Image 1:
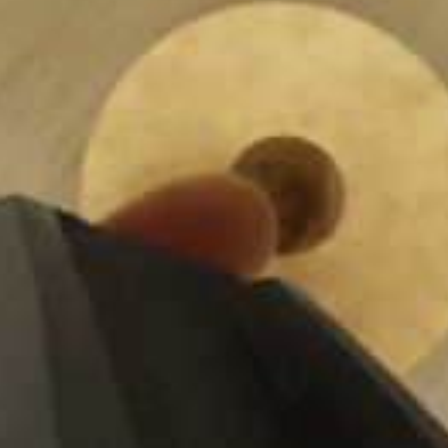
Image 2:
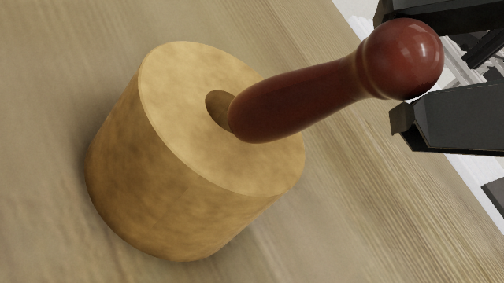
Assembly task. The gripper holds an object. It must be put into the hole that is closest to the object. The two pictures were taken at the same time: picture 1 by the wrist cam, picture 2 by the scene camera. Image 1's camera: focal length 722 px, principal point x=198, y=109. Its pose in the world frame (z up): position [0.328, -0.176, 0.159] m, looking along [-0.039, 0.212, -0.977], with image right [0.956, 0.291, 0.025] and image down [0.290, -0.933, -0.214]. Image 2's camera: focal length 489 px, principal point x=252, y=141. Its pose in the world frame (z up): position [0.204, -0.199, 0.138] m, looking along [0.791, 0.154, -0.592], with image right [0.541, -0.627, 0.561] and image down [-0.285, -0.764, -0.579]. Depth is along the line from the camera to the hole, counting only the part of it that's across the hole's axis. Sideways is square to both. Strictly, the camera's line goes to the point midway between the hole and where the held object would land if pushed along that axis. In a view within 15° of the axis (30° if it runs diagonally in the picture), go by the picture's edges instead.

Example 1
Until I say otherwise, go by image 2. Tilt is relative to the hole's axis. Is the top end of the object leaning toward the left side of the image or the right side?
Right side
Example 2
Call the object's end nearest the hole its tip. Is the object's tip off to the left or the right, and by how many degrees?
The left, 14°
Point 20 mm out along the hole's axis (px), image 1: x=305, y=180
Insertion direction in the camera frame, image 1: [-0.03, 0.21, 0.98]
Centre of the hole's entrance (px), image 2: x=229, y=111
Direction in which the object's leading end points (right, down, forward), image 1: [0.37, -0.04, 0.93]
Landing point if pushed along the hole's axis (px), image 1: x=223, y=229
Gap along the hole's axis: 10.0 mm
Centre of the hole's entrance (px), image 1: x=285, y=194
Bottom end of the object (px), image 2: x=247, y=119
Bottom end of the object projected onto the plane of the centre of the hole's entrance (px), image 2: x=231, y=137
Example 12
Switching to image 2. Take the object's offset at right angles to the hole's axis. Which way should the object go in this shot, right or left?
It should go left.
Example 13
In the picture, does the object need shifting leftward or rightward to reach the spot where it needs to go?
It needs shifting leftward.
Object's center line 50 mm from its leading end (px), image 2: x=358, y=76
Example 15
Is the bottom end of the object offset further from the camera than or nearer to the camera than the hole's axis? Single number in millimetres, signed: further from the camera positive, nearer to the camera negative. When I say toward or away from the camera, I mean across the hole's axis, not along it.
-10.3
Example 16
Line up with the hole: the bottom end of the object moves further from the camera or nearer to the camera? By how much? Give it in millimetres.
Further, 10.3 mm
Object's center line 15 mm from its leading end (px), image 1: x=190, y=246
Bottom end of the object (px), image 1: x=227, y=226
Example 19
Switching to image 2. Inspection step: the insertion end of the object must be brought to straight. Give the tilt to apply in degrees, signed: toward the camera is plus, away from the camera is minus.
23°
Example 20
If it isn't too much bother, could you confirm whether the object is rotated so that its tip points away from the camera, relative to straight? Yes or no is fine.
Yes
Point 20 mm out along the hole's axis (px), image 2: x=261, y=74
